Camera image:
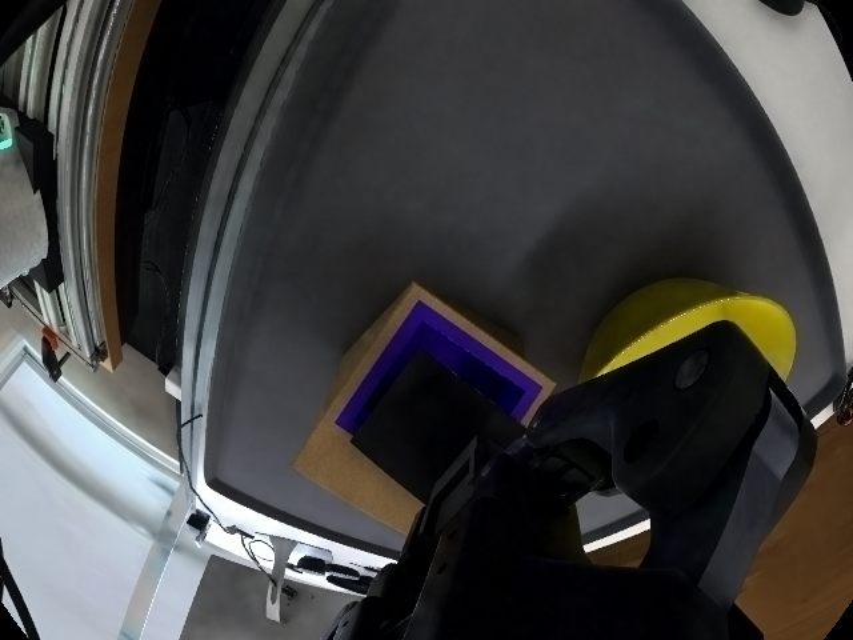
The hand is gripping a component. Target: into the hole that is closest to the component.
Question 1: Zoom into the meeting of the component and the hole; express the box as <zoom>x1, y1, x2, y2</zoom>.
<zoom>280, 150, 660, 530</zoom>
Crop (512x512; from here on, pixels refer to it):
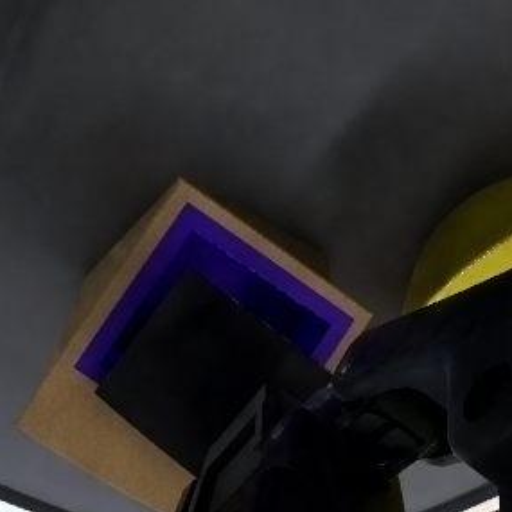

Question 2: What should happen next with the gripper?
Tilt the component's tail end 10.2° right and 7.6° to the far side, pivoting on its leading end. Shift the component 6.6 mm right and 9.2 mm to the near side. Then slide it straight in.

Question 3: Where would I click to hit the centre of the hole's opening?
[217, 347]

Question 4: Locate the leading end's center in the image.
[209, 384]

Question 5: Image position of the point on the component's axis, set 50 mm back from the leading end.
[184, 437]

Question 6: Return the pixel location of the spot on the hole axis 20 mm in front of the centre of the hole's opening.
[223, 363]

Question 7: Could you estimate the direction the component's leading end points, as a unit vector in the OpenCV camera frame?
[0.15, 0.06, 0.99]

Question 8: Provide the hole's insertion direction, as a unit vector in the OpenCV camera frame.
[-0.06, -0.02, 1.00]

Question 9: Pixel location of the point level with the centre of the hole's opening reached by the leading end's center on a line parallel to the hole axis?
[207, 375]
